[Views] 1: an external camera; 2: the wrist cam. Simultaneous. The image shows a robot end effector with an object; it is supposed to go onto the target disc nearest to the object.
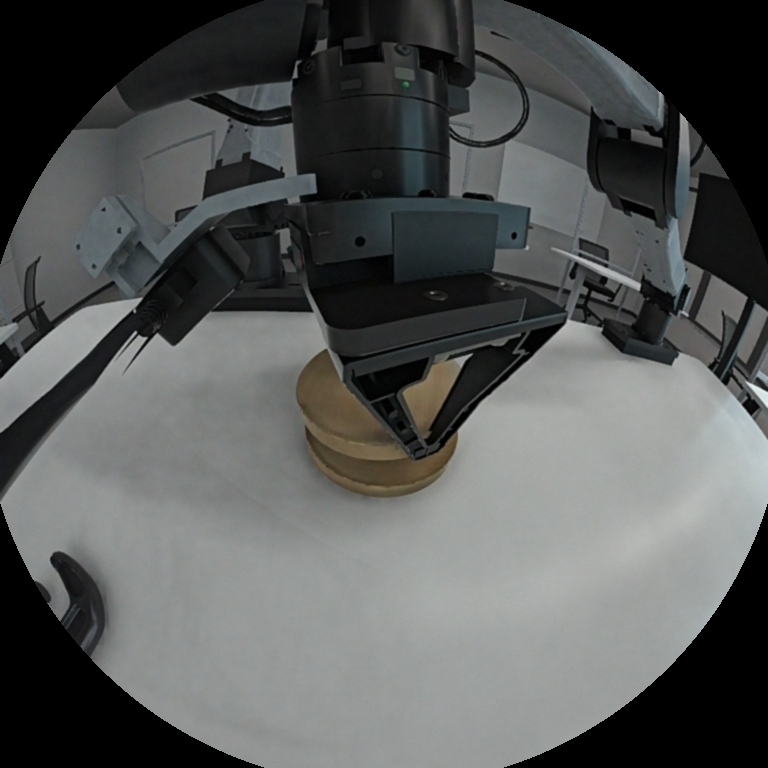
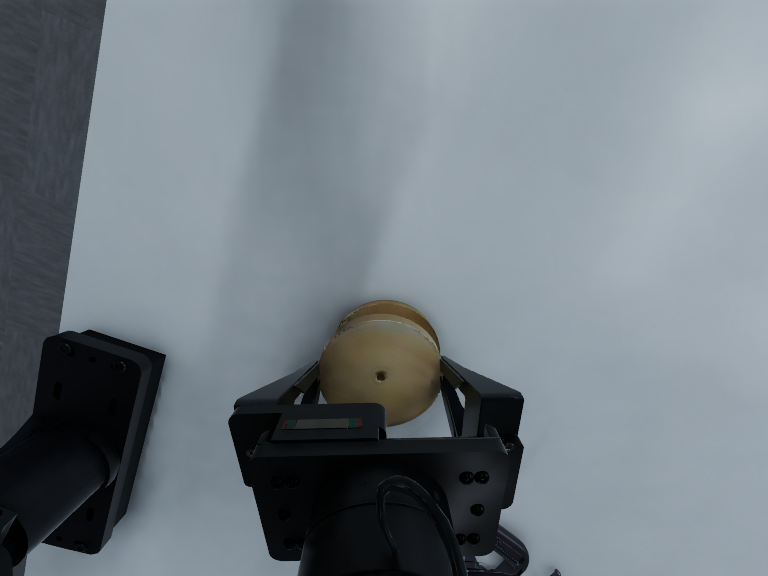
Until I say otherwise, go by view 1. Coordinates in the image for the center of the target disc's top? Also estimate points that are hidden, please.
(382, 419)
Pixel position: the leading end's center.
(381, 392)
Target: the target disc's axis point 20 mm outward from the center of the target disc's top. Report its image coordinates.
(385, 393)
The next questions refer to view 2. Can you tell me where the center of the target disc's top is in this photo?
(385, 356)
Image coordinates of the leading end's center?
(380, 368)
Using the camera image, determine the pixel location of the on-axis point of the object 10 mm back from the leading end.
(380, 376)
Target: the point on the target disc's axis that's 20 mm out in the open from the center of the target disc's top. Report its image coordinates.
(385, 369)
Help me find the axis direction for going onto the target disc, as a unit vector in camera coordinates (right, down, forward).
[-0.02, -0.22, 0.97]
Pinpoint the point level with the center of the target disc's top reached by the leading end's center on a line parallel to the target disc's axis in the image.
(380, 357)
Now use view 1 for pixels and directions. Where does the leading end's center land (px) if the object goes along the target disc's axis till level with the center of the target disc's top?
(379, 415)
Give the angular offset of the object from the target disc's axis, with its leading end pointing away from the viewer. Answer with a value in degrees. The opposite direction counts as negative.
2
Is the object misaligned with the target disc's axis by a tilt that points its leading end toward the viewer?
No
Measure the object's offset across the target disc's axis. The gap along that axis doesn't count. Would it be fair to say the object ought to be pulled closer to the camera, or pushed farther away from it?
pulled
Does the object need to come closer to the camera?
Yes.
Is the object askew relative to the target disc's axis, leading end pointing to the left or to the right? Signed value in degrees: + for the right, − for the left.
5
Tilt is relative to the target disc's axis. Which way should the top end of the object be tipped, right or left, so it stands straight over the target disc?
It should be tipped right.
